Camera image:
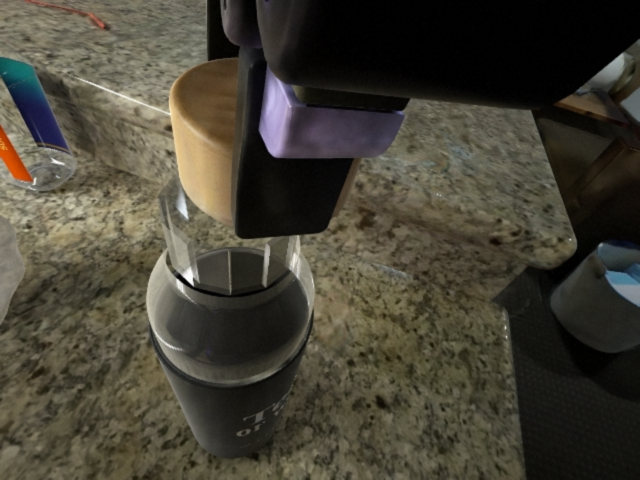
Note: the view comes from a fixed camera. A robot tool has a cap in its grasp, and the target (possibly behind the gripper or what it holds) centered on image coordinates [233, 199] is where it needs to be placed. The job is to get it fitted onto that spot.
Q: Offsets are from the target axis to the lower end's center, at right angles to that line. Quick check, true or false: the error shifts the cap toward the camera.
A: False
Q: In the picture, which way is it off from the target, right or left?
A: right
